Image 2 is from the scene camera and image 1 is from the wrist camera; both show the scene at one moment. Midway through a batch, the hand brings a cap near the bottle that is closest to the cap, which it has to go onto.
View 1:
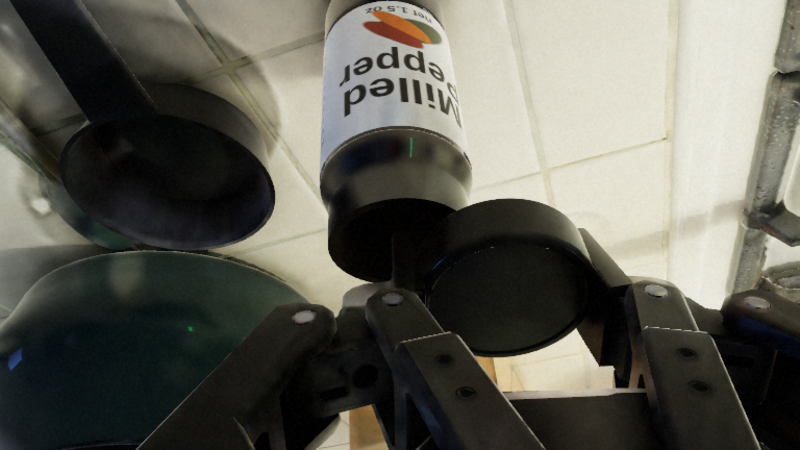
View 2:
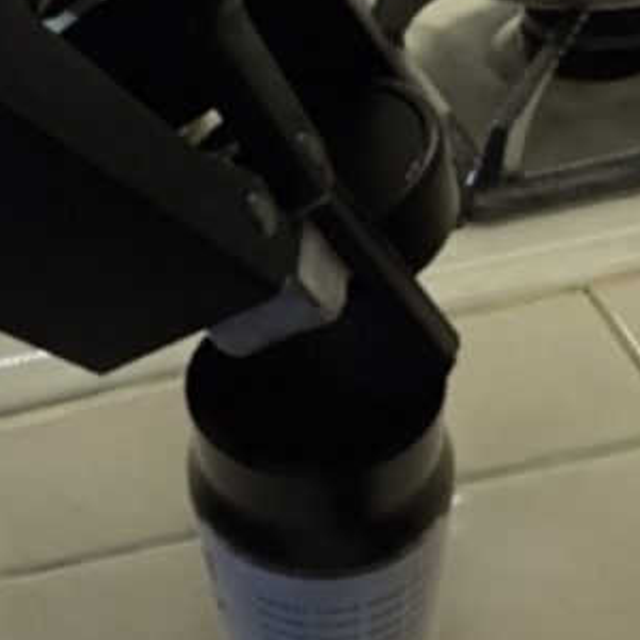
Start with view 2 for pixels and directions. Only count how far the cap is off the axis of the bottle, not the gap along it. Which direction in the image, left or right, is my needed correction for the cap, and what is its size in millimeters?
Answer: Left, 1.9 mm

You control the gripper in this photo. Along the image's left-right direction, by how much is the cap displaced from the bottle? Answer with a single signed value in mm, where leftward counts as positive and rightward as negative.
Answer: -1.9 mm

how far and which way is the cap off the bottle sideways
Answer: 1.9 mm right

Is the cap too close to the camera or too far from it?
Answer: Too far

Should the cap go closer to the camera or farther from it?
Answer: Closer

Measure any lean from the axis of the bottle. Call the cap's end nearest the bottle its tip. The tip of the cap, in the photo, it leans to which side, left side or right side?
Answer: right

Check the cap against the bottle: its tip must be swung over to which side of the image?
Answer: Left
